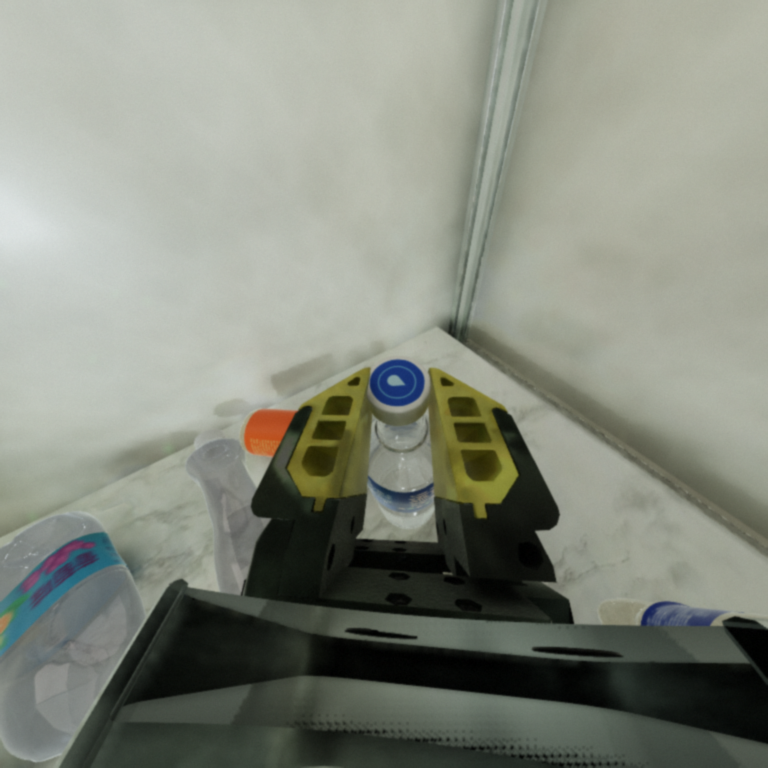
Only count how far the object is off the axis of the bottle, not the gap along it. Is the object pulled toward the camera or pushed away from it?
pushed

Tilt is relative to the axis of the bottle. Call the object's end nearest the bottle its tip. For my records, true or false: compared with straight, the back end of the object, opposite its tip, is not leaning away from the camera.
True
